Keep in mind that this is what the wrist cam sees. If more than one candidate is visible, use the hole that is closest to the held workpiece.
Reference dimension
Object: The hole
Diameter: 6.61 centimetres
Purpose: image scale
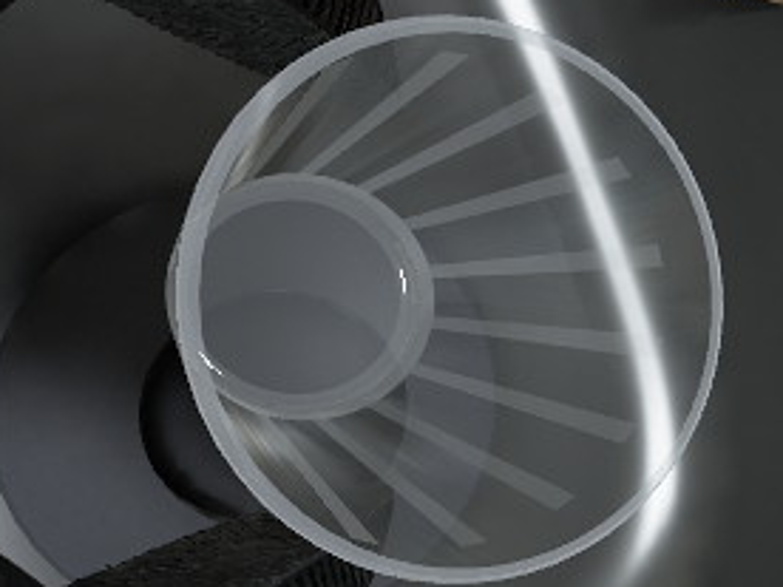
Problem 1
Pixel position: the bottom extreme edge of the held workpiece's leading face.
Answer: (305, 406)
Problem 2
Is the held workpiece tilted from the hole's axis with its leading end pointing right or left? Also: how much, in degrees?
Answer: 0 degrees
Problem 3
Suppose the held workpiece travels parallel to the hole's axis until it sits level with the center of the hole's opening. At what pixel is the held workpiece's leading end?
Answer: (300, 298)
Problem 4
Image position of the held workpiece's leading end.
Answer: (301, 298)
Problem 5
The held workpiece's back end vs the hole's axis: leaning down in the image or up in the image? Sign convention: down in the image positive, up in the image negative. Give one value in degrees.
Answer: 1
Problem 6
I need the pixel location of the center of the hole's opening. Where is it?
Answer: (285, 411)
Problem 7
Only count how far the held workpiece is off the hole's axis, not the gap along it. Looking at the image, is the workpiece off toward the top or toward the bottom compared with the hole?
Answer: It's off toward the top of the image.
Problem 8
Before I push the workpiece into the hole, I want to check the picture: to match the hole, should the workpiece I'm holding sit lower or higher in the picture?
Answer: lower
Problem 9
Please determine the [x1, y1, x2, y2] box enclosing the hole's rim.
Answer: [138, 290, 407, 529]
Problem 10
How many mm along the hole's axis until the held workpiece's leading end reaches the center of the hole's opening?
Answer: Unclear from nearly end-on: probably 0 to 20 mm. A look from the side would help.
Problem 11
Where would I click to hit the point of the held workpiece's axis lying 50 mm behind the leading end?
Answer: (357, 300)
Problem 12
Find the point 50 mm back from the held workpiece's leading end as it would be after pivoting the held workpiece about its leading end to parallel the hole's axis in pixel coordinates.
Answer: (355, 297)
